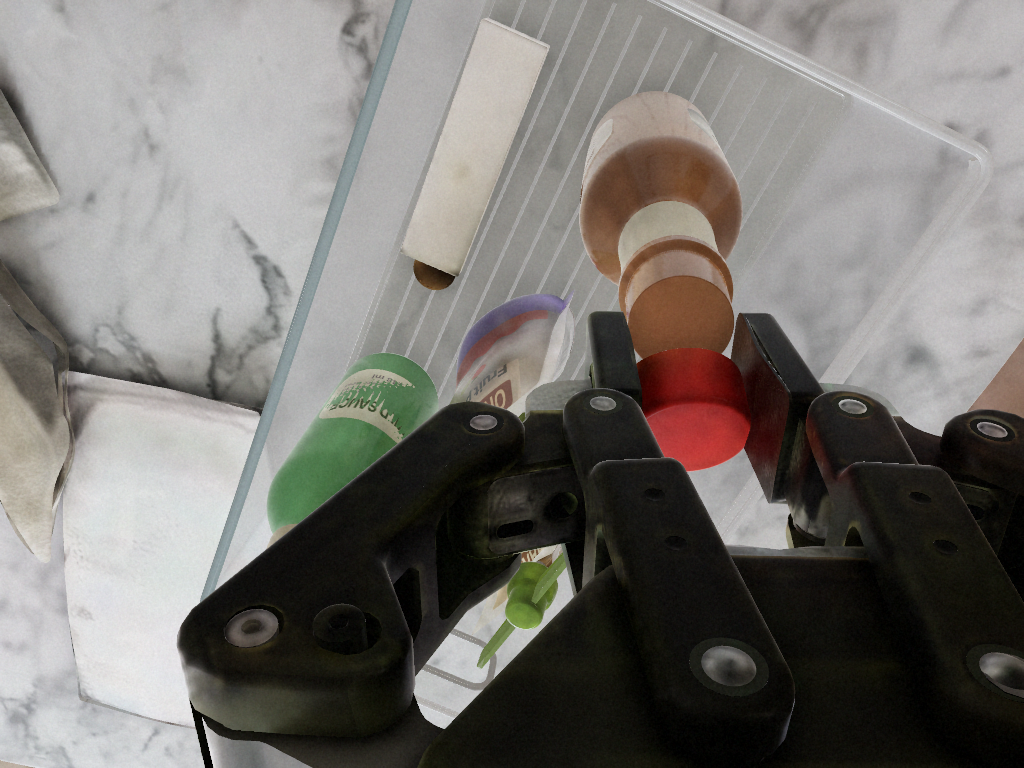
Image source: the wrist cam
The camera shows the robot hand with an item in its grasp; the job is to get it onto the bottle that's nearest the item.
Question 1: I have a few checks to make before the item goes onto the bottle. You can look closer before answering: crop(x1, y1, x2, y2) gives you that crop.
crop(540, 170, 840, 470)
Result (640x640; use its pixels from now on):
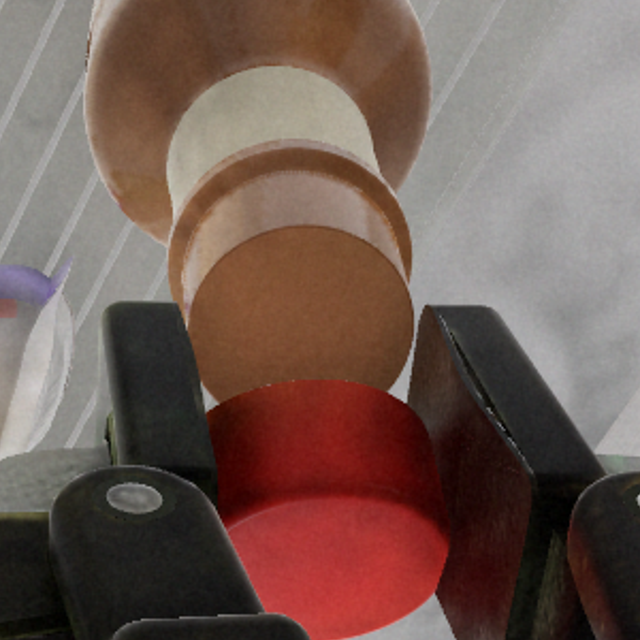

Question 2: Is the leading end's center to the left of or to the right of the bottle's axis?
Left

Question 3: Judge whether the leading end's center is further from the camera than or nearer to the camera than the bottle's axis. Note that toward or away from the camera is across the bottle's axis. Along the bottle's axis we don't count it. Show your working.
Leading end at (297,465), bottle at (299,332)
Gap along the axis ≈ 16.1 mm
Pushed straight on, it lands at (289,393)
Its miss has a component of 59.7 px further from the camera
Scale that way ≈ 9.06 px/mm
Offset = 59.7 / 9.06 = 6.6 mm
Answer: Further

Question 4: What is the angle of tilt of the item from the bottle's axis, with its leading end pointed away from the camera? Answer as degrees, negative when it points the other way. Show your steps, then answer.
If it were straight, the item would be seen about 27° from end-on
It's seen about 53° from end-on
Its tail end leans 53 - 27 = 26° further from the camera, so its leading end points nearer to the camera
Answer: -26

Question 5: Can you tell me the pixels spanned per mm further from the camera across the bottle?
9.2

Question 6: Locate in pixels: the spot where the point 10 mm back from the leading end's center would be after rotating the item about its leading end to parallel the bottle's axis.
(303,516)
